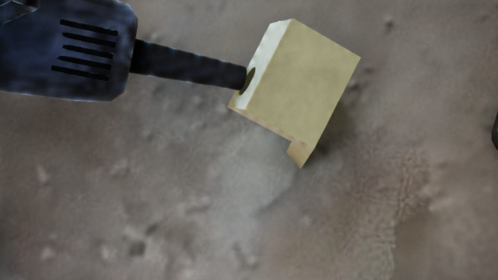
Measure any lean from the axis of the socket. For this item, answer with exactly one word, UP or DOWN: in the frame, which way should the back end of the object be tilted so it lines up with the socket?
UP
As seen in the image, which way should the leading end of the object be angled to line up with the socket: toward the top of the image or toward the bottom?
bottom
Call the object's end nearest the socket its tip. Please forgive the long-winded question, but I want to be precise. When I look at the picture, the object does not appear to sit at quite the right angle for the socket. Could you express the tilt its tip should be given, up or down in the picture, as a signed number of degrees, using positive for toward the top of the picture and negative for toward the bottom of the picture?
-17°
